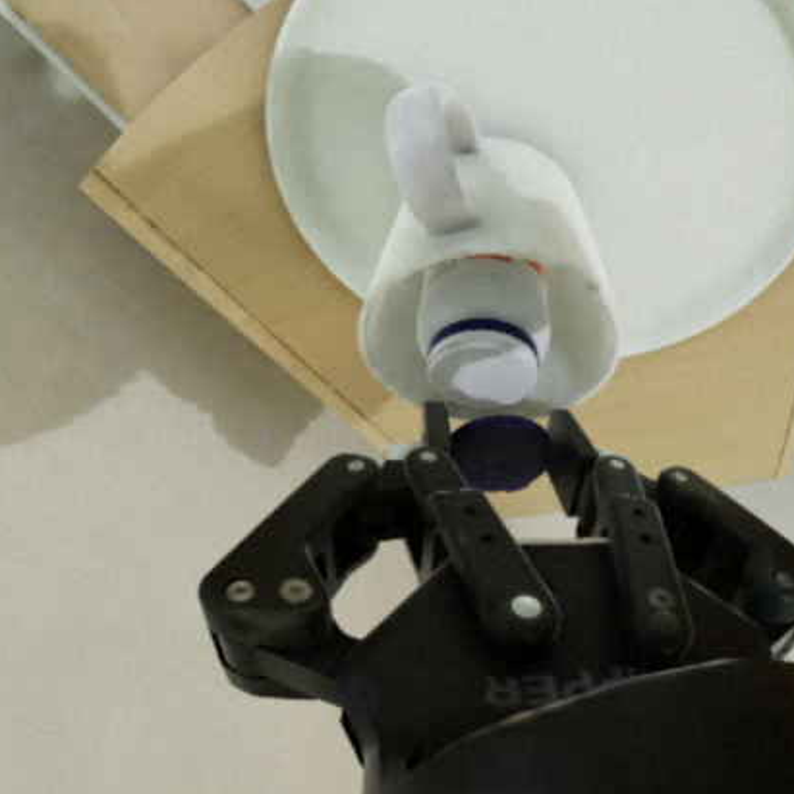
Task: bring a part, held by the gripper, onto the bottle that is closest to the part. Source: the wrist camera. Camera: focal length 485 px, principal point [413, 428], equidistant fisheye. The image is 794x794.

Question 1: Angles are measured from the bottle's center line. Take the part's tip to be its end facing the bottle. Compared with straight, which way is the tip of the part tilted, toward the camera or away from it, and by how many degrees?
Away from the camera, 9°
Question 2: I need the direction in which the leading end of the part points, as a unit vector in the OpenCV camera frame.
[0.02, -0.76, 0.65]
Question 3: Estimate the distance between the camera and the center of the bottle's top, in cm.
16.4 cm
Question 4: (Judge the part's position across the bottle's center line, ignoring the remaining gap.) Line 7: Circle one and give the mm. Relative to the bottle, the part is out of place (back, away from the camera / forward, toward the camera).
Back, away from the camera, 17.1 mm
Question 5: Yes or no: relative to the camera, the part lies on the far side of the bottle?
Yes
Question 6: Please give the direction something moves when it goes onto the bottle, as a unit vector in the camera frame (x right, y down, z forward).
[0.11, -0.86, 0.51]
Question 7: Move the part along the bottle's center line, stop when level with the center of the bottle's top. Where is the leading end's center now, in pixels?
[498, 410]
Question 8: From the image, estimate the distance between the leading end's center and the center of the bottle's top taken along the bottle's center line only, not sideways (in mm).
17.6 mm
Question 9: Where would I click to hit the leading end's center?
[497, 452]
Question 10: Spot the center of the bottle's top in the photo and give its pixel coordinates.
[481, 381]
